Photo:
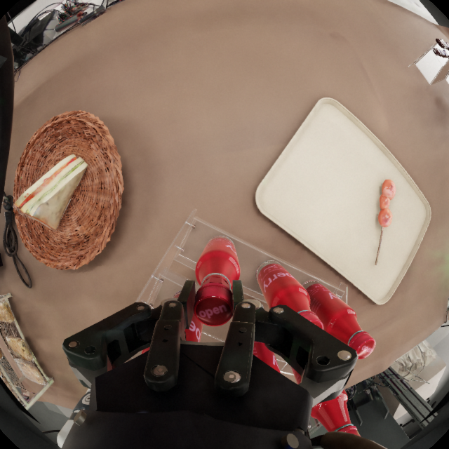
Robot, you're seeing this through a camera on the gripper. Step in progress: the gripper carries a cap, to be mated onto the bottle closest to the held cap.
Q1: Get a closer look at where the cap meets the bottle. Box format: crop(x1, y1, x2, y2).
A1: crop(170, 240, 270, 340)
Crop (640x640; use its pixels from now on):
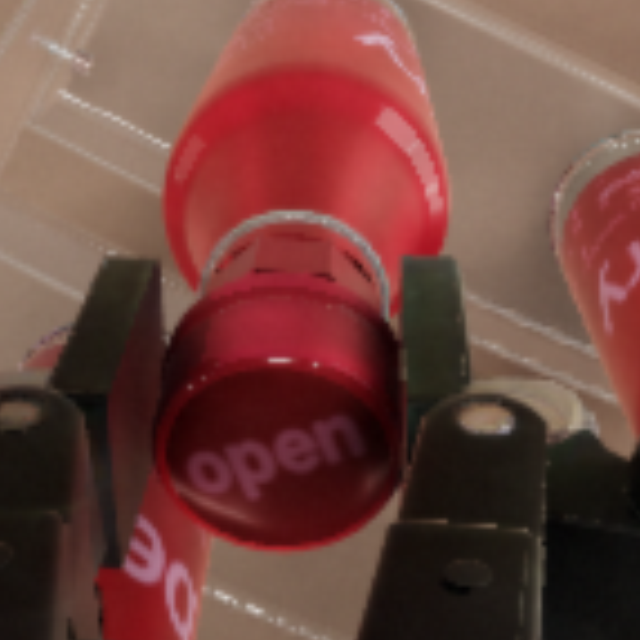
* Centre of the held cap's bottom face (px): [284, 378]
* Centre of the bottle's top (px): [286, 354]
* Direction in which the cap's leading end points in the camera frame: [0.00, -0.20, 0.98]
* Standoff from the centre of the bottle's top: 5.7 mm
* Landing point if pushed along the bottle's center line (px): [287, 359]
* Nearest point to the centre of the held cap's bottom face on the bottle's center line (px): [284, 373]

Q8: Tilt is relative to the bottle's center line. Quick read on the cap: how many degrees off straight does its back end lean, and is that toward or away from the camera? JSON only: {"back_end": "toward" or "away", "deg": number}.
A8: {"back_end": "away", "deg": 7.3}

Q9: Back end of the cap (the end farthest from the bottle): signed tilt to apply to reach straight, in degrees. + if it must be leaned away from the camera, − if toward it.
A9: -7.3°
